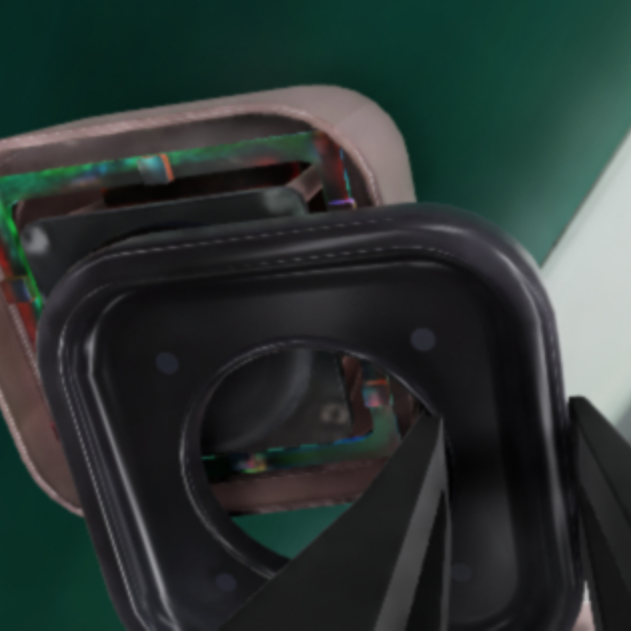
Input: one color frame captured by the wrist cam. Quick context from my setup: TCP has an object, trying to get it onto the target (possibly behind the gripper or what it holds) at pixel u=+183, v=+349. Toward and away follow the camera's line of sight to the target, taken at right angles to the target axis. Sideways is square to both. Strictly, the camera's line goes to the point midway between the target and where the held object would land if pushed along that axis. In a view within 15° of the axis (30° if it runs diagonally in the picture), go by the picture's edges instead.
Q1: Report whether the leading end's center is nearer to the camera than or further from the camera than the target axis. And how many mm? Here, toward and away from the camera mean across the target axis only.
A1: further, 1 mm
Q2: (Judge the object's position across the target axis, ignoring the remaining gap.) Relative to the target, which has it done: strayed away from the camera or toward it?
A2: away
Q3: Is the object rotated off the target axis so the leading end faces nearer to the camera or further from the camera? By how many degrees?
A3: further, 0.4°
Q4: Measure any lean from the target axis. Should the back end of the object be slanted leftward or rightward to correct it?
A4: It should be slanted rightward.
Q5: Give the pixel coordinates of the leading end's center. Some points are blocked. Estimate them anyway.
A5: (325, 455)
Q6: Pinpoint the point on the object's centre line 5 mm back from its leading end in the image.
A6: (316, 471)
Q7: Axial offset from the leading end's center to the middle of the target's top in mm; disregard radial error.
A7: 6 mm
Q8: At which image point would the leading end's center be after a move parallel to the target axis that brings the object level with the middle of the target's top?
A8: (332, 434)
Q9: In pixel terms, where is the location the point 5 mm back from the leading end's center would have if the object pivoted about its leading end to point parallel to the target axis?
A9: (319, 473)
